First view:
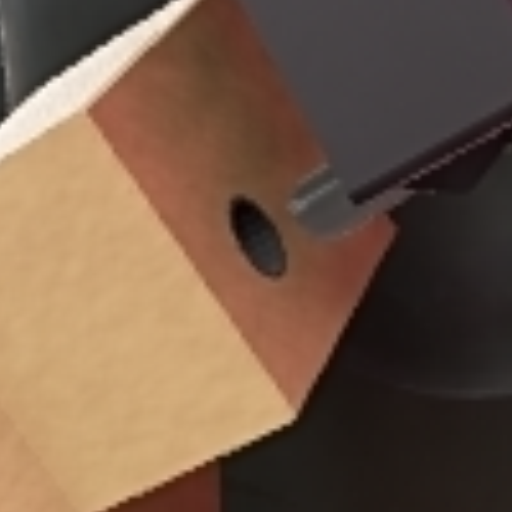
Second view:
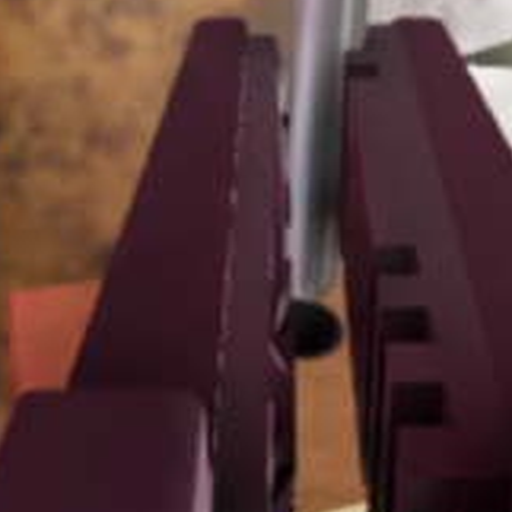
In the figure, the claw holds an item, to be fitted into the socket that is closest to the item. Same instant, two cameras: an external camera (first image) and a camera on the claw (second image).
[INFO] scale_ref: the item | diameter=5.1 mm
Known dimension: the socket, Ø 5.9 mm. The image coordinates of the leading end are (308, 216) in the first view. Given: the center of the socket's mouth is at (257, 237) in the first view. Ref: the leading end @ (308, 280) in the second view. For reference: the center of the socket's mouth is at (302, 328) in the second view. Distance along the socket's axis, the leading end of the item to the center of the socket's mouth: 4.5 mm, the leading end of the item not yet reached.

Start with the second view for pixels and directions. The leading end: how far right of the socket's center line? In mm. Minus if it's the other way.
0

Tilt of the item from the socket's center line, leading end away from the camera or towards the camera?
Away
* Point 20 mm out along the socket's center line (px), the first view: (488, 111)
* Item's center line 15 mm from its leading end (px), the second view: (321, 123)
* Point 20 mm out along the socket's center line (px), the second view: (318, 115)
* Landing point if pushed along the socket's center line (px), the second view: (305, 324)
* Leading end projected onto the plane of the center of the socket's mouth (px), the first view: (258, 243)
